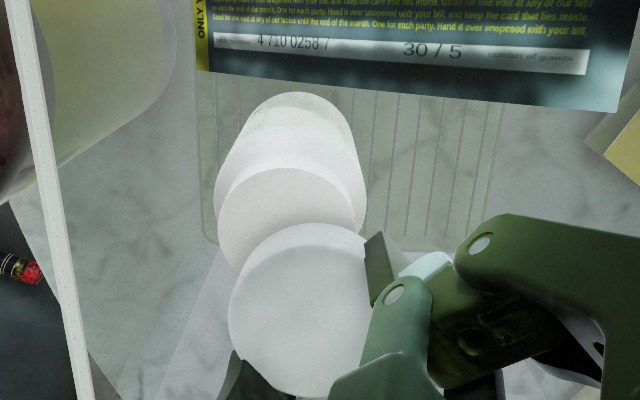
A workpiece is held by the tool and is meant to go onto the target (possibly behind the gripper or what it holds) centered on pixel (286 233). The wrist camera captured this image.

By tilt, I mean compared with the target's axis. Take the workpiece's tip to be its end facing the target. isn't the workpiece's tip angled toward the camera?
no

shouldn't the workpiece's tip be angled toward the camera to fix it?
yes

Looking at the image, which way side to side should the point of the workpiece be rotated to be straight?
Left

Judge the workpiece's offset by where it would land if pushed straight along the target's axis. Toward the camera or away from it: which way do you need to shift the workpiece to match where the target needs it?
Toward

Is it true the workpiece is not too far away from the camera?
No

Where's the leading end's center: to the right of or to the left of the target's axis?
Right

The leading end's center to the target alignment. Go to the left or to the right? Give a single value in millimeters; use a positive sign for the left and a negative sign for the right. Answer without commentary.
10

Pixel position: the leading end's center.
[316, 297]

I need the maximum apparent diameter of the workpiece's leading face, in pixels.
157

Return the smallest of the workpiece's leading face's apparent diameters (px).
143

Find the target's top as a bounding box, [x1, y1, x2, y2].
[218, 168, 355, 292]

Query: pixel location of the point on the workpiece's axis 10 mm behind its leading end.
[314, 314]

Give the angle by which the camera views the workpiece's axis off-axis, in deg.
27.1

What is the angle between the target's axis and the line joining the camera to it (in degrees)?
26.5

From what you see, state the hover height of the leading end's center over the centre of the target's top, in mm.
6

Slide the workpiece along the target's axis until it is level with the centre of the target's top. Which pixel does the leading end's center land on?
[316, 286]

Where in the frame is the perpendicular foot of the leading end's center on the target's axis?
[285, 243]
